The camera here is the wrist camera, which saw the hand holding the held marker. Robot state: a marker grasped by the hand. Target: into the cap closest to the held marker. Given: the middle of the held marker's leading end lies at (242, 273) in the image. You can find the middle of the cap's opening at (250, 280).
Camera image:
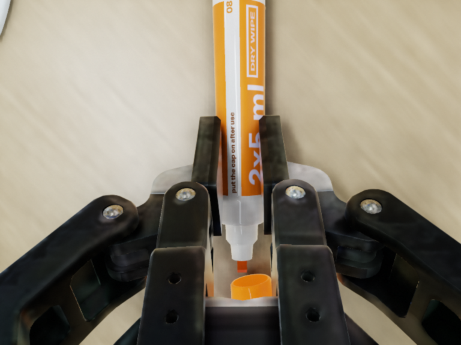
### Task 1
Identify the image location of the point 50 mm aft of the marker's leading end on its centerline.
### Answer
(240, 135)

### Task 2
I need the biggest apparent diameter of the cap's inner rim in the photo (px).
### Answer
35 px

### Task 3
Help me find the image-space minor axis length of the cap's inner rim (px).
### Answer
11 px

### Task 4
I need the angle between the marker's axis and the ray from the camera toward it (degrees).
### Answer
73°

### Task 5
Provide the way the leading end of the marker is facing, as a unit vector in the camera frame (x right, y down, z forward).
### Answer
[0.01, 1.00, 0.07]

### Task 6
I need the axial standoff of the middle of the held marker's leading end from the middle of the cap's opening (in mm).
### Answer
4.0 mm

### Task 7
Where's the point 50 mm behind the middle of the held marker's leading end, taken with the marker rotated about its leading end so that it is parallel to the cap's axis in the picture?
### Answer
(217, 137)

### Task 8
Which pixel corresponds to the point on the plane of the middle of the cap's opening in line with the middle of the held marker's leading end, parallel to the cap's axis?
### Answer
(244, 284)

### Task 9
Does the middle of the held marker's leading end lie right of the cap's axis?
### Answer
no

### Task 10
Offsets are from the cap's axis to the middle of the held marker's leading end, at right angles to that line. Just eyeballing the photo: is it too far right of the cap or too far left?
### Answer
It's too far left.

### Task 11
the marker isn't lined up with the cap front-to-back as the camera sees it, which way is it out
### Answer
forward, toward the camera

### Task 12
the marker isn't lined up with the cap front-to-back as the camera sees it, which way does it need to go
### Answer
back, away from the camera

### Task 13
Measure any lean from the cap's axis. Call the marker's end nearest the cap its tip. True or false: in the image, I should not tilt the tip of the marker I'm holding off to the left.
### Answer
True

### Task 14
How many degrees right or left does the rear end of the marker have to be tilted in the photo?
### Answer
9° left.

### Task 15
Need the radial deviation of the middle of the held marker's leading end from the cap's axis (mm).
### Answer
4.0 mm
